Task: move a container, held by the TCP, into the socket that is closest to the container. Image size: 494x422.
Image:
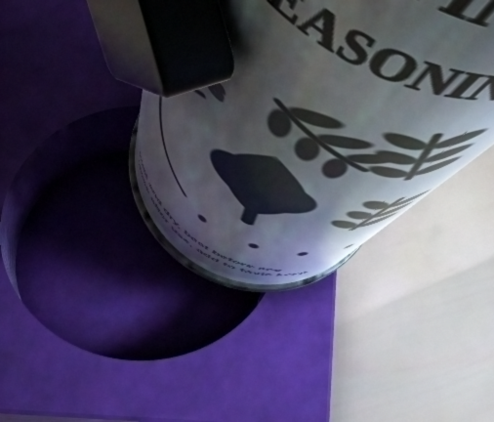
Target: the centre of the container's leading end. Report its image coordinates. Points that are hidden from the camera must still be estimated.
[261, 167]
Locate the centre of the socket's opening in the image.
[148, 225]
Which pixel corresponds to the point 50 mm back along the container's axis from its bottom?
[331, 50]
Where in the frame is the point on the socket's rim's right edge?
[279, 255]
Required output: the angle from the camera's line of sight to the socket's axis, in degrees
20°
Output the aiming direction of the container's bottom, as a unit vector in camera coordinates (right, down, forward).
[-0.34, 0.28, 0.90]
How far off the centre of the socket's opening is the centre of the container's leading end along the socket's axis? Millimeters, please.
4.6 mm
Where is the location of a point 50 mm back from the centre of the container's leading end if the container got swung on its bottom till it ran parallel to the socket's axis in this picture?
[317, 26]
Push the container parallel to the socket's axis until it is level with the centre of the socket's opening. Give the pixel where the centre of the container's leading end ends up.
[258, 176]
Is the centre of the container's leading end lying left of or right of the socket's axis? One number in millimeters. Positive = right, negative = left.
18.5
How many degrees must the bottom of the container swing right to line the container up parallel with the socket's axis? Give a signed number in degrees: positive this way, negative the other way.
3
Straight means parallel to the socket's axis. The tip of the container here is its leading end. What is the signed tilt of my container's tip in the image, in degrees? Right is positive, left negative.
-3°
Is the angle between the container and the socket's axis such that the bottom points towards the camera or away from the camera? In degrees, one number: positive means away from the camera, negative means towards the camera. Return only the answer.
4
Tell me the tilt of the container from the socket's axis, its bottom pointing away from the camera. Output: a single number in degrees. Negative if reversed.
4
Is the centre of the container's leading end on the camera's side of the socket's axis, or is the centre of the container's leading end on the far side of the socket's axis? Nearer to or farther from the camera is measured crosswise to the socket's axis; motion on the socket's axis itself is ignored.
Far side
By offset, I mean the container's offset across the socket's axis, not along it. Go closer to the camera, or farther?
Closer.
